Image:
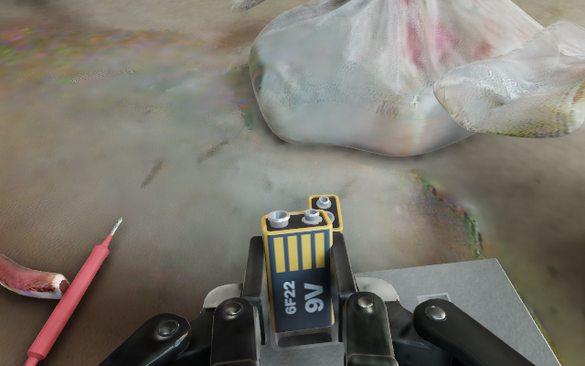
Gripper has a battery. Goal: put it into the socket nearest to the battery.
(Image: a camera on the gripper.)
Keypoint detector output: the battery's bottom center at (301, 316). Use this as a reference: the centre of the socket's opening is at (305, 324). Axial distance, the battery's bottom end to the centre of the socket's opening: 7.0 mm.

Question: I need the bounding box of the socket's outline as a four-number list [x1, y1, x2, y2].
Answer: [273, 302, 340, 348]
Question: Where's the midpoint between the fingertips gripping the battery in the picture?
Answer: (297, 252)
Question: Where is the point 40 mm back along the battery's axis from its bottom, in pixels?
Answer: (296, 232)
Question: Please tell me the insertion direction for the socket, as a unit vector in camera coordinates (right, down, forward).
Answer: [0.04, 0.73, 0.68]
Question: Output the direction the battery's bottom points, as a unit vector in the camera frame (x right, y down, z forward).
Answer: [0.05, 0.94, 0.34]
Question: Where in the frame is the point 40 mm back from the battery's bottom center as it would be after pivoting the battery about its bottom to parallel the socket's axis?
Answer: (298, 261)
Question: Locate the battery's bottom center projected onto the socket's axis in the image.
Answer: (305, 316)
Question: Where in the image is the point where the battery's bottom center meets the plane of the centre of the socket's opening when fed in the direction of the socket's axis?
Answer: (301, 324)
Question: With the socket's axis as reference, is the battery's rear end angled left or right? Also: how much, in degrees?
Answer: left, 0.9°
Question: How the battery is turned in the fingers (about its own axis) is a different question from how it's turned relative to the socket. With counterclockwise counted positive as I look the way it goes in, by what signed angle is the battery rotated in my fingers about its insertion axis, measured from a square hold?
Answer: 6.7°
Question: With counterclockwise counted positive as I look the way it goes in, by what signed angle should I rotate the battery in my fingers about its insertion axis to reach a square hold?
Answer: -6.7°
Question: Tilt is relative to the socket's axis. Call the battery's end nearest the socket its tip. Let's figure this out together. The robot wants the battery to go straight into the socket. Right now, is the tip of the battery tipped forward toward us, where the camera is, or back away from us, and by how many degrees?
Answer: Forward toward us, 22.9 degrees.
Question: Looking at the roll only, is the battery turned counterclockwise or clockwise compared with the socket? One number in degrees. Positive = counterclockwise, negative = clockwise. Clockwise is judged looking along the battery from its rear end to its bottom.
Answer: 2.3
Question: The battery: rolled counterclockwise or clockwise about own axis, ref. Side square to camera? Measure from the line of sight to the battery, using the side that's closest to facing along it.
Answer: counterclockwise
